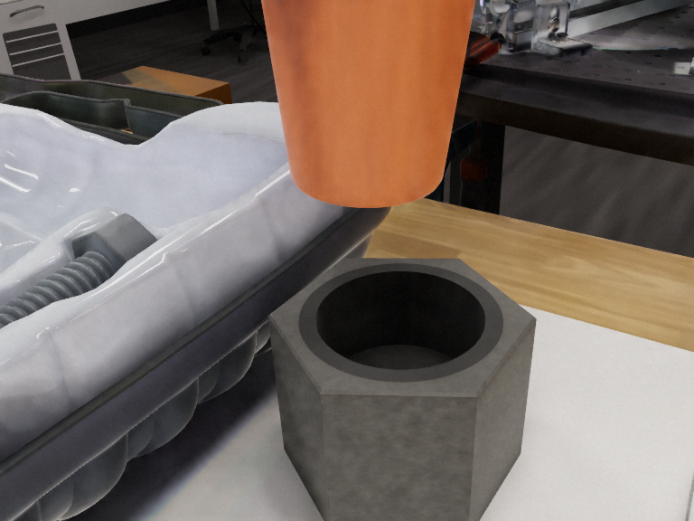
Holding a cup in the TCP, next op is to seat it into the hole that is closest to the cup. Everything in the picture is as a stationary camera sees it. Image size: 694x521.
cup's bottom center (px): (366, 176)
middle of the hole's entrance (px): (399, 315)
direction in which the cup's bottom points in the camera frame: [0.00, 0.86, 0.51]
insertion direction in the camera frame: [0.04, 0.86, 0.50]
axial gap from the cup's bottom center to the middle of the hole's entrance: 0.0312 m
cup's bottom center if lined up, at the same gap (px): (399, 181)
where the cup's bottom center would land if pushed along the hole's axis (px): (370, 308)

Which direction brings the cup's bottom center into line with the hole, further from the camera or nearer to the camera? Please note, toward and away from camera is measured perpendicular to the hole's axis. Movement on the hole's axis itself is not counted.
nearer

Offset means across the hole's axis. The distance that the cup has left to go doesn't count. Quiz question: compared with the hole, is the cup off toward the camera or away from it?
Away from it

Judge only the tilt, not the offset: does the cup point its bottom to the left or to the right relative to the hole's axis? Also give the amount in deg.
left, 2°
